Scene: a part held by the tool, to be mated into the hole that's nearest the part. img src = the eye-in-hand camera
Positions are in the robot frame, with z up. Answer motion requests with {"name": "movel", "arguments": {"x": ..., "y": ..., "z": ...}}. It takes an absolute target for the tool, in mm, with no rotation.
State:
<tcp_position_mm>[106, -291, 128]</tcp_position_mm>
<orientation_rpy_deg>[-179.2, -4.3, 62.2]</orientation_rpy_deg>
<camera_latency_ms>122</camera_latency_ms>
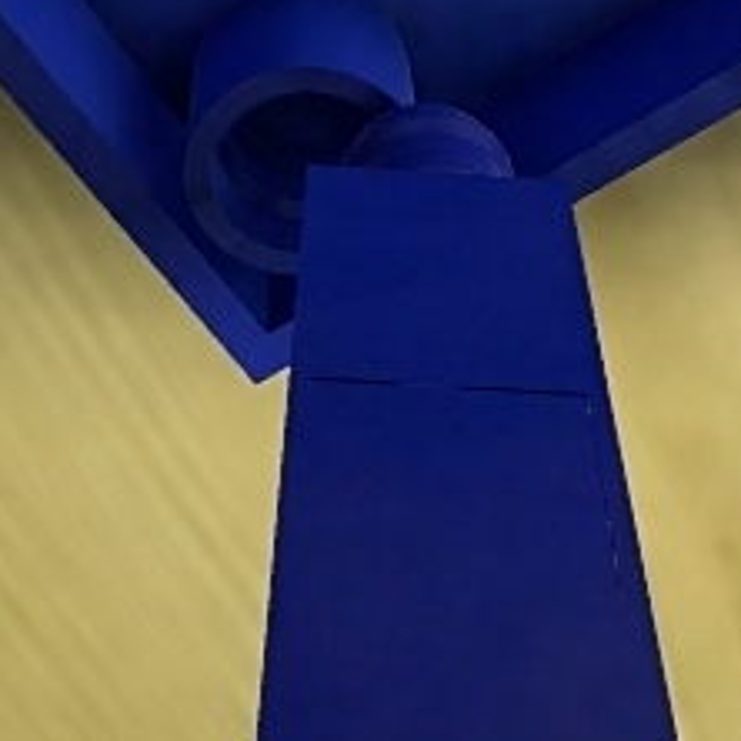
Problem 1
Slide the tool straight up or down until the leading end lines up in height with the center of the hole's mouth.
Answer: {"name": "movel", "arguments": {"x": 106, "y": -291, "z": 127}}

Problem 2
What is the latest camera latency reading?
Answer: 122 ms
